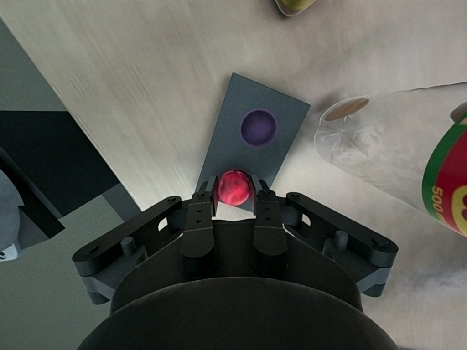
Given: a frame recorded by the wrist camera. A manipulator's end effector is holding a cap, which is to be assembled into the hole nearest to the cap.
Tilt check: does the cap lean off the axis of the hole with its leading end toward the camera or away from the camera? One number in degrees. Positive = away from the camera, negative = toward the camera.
0
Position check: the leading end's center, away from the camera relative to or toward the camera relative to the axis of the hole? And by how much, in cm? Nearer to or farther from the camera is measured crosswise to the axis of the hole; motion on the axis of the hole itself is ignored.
0.31 cm toward
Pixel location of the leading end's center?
[234, 184]
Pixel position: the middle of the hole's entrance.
[235, 184]
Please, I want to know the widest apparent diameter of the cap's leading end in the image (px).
30
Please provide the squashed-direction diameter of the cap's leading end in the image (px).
27
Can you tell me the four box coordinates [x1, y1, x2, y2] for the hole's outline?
[220, 169, 251, 198]
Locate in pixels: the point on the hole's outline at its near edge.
[236, 169]
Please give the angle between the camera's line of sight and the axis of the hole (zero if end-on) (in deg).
24
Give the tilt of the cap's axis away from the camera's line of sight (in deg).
24
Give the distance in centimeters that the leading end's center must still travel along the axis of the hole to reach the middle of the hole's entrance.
Can't tell exactly from this far: about 0.40 to 2.30 cm. A closer look would help.
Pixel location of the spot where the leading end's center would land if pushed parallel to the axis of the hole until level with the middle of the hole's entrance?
[234, 181]
